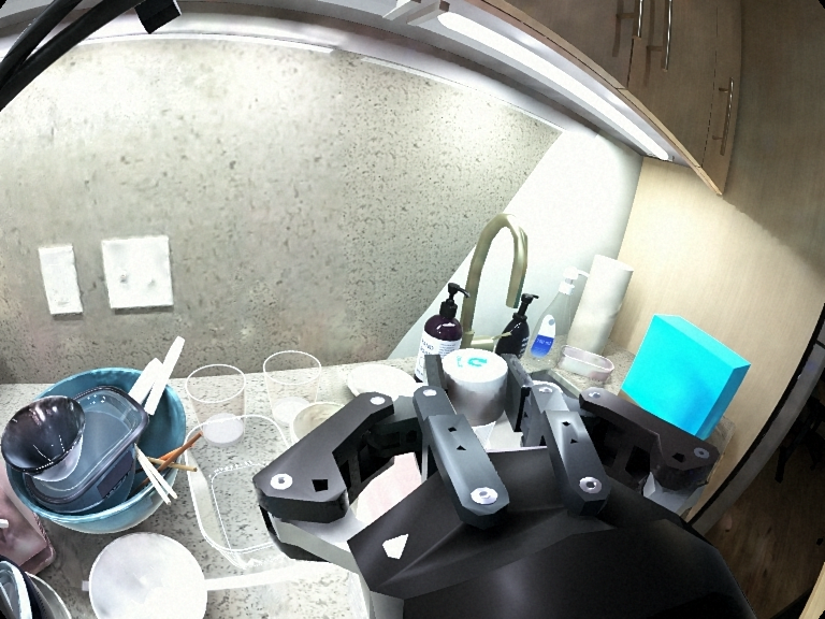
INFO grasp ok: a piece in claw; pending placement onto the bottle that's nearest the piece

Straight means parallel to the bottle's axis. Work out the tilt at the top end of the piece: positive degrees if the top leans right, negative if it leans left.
-9.4°
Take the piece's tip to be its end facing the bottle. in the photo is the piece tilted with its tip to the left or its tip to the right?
right
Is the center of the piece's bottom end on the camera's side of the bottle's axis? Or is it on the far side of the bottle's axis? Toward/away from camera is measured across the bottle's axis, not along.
Camera's side
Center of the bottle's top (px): [472, 409]
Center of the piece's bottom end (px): [470, 405]
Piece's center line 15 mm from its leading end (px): [473, 379]
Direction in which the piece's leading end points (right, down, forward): [-0.02, 0.93, 0.36]
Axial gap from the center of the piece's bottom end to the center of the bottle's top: 3.5 mm
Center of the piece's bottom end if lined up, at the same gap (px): [474, 403]
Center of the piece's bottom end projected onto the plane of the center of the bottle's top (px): [468, 411]
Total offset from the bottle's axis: 2.9 mm
